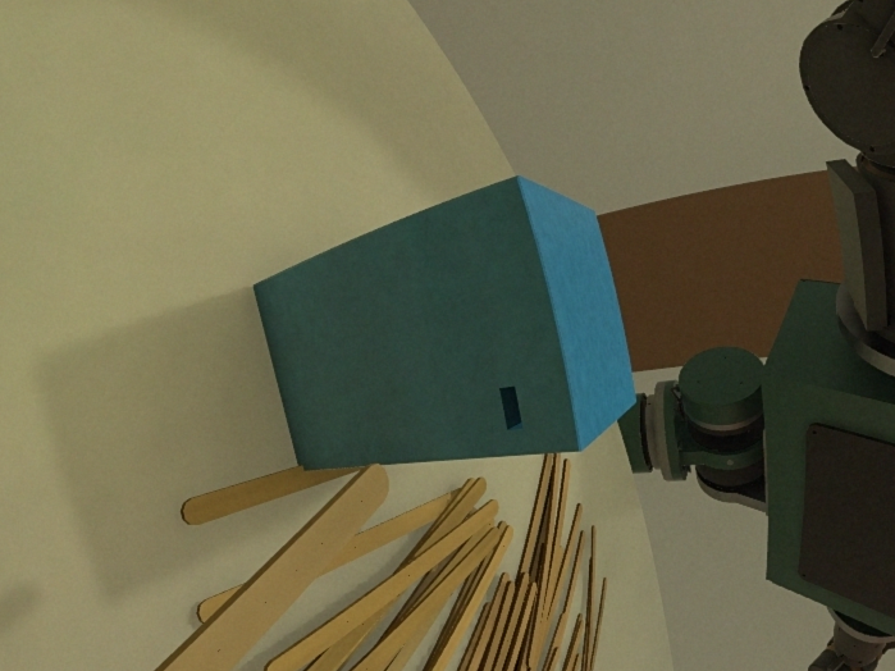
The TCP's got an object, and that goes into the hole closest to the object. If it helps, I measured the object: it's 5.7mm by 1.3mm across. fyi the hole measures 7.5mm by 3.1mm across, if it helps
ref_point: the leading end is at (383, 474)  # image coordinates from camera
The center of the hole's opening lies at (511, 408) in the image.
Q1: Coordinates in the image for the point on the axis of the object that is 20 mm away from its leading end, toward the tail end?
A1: (306, 555)
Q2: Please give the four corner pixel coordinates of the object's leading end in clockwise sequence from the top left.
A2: (373, 459), (381, 459), (392, 489), (384, 489)
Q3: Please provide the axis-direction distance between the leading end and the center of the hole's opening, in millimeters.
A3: 28
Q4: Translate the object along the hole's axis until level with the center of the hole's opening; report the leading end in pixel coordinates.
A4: (472, 431)
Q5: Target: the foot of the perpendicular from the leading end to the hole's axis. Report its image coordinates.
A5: (427, 447)
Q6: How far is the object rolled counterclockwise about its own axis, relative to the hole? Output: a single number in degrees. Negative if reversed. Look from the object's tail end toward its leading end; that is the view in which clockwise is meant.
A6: -1
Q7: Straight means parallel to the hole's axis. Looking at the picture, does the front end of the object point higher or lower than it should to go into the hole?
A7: higher
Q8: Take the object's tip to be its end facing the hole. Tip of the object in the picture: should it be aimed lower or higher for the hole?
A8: lower
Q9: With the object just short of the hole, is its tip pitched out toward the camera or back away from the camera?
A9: Back away from the camera
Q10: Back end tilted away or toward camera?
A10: toward
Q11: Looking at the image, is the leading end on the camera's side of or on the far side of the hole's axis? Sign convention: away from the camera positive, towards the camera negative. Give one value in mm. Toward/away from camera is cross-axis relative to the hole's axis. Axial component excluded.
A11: 9
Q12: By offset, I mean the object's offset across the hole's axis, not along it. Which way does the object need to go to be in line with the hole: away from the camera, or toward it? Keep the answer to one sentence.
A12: It needs to go toward the camera.
